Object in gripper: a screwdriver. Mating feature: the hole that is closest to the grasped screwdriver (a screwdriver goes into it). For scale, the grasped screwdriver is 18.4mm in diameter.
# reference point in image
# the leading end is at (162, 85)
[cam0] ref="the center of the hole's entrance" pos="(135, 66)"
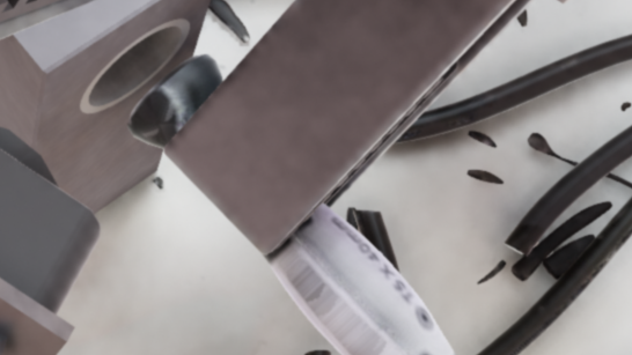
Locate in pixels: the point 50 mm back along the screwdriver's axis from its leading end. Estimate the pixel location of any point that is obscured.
(369, 309)

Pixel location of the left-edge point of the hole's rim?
(90, 104)

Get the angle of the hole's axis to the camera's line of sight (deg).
73.5 degrees

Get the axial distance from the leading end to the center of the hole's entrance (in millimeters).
4.7 mm

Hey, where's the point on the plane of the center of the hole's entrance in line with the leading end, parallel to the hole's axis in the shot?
(145, 64)

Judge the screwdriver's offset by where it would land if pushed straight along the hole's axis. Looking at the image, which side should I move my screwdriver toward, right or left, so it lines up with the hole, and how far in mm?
Left, 1.4 mm

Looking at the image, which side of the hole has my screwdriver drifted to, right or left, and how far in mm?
Right, 1.4 mm

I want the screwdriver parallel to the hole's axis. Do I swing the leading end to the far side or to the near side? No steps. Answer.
far side

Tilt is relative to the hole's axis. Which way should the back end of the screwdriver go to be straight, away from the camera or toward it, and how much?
Toward the camera, 5.6 degrees.

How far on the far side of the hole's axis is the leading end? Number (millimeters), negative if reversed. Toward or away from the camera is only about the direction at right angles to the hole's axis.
2.8
